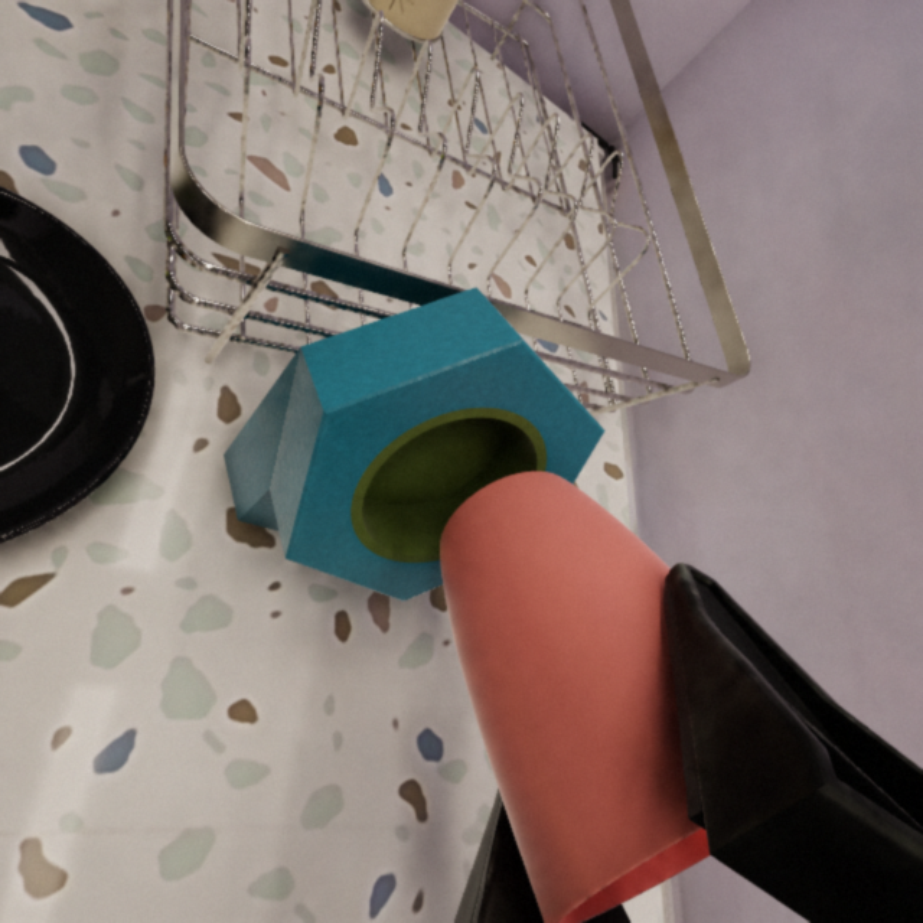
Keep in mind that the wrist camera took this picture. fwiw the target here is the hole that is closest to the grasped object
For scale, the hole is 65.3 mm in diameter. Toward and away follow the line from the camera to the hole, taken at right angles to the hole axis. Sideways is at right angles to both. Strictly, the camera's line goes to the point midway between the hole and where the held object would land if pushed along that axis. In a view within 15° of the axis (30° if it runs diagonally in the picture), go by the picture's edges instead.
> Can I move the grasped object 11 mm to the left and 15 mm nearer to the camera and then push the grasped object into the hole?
Yes. It's already straight, so go ahead.
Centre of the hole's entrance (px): x=453, y=492
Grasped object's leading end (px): x=506, y=523
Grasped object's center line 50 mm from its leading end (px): x=577, y=644
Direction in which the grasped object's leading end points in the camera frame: [-0.37, -0.65, 0.67]
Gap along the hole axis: 12 mm
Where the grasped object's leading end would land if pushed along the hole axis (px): x=492, y=500
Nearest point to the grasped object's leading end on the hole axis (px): x=466, y=517
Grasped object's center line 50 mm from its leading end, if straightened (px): x=577, y=643
